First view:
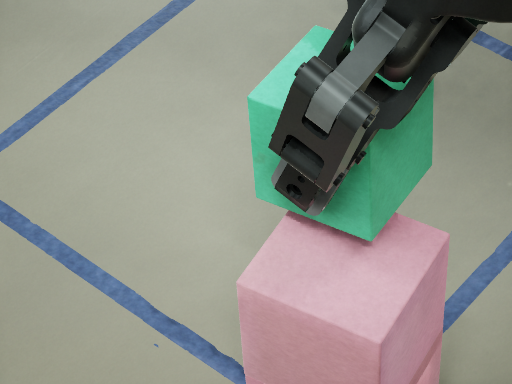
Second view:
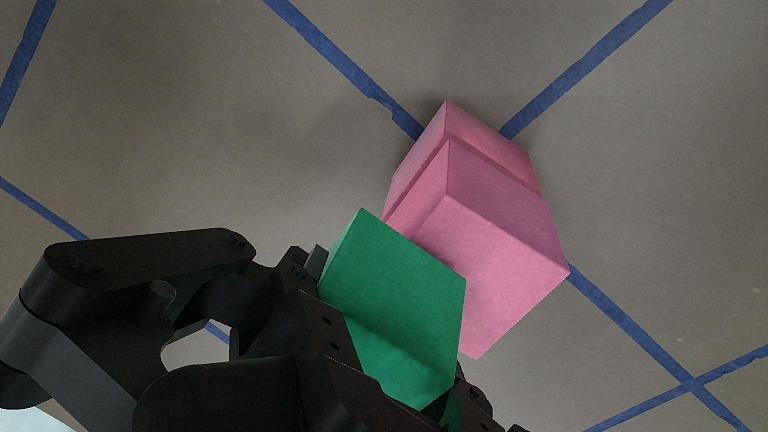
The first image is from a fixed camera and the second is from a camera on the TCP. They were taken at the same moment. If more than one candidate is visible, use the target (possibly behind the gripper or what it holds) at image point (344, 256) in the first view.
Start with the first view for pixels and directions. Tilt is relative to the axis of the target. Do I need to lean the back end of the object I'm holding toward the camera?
Yes.
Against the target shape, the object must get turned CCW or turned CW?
CCW
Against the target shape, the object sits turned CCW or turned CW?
CW
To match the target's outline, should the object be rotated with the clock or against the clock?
against
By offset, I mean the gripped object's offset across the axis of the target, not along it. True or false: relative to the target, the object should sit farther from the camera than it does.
False
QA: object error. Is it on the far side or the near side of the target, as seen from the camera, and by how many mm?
Far side, 32.4 mm
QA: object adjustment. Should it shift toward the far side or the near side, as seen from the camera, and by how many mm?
Near side, 32.4 mm
